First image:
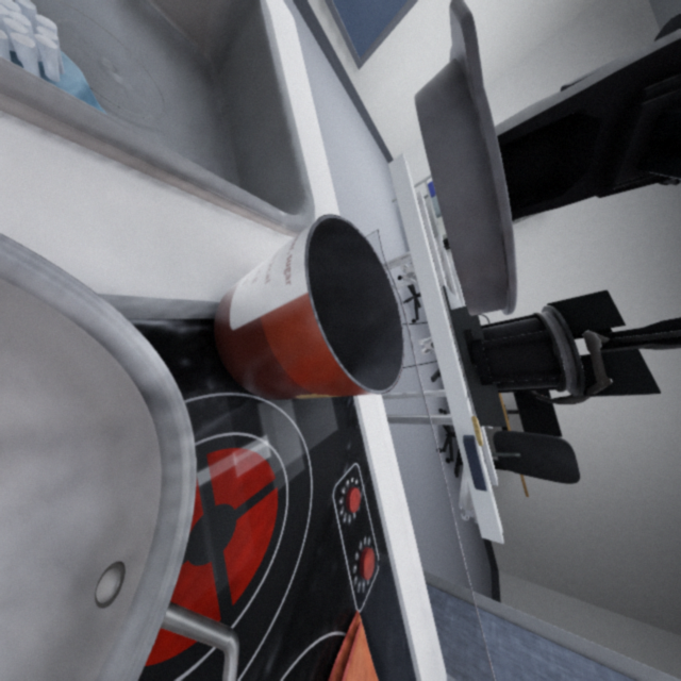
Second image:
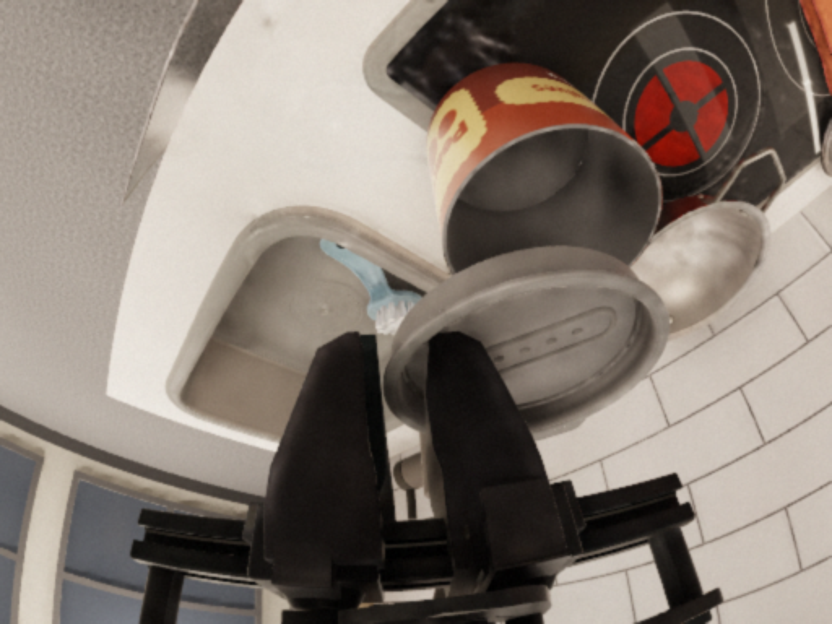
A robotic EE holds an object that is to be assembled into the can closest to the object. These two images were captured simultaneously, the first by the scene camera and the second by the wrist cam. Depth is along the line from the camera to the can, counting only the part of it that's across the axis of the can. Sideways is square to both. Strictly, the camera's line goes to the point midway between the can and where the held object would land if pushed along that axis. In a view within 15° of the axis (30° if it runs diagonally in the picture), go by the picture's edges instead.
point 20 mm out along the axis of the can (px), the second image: [584, 285]
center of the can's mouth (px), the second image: [559, 232]
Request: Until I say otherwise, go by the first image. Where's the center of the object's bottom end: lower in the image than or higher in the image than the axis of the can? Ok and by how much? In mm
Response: higher, 15.0 mm
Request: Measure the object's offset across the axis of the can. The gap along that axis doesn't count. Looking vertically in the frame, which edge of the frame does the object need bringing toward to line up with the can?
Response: The bottom edge
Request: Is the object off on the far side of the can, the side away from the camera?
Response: Yes
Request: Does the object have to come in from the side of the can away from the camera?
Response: Yes
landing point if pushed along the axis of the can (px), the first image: [366, 262]
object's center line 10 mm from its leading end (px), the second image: [533, 381]
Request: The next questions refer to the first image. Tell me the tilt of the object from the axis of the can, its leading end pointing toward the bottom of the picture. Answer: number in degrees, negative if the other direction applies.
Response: -1
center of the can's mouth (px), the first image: [369, 304]
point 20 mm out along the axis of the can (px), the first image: [425, 284]
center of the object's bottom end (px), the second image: [523, 345]
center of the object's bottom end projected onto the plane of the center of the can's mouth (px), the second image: [498, 259]
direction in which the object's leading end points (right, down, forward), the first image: [-0.80, 0.20, 0.57]
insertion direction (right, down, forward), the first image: [-0.79, 0.21, 0.57]
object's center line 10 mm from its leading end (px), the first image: [483, 204]
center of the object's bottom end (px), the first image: [445, 222]
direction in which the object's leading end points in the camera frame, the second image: [-0.08, -0.75, 0.65]
